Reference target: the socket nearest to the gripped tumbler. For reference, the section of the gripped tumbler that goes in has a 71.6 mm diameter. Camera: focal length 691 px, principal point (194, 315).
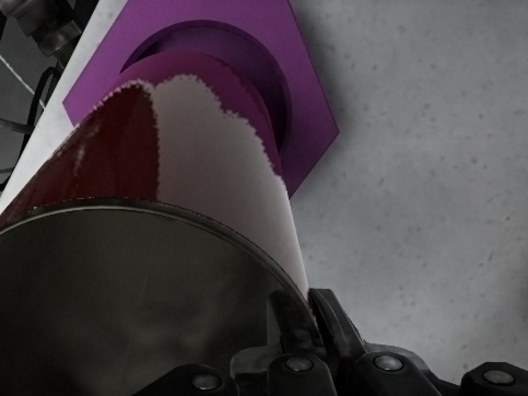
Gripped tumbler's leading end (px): (183, 141)
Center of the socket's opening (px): (201, 117)
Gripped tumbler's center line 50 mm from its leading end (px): (170, 198)
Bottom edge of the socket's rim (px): (200, 209)
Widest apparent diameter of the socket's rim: 190 px
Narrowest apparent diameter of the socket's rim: 181 px
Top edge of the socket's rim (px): (201, 19)
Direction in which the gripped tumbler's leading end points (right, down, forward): [0.08, -0.58, 0.81]
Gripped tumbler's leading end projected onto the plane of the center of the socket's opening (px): (184, 141)
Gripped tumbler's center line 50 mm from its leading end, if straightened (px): (178, 142)
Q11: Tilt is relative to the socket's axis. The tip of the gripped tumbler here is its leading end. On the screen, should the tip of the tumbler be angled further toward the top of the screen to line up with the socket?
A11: No
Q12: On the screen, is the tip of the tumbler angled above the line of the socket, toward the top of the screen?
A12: Yes
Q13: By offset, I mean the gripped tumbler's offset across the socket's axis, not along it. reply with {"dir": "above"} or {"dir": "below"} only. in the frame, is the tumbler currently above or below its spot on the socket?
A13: {"dir": "below"}
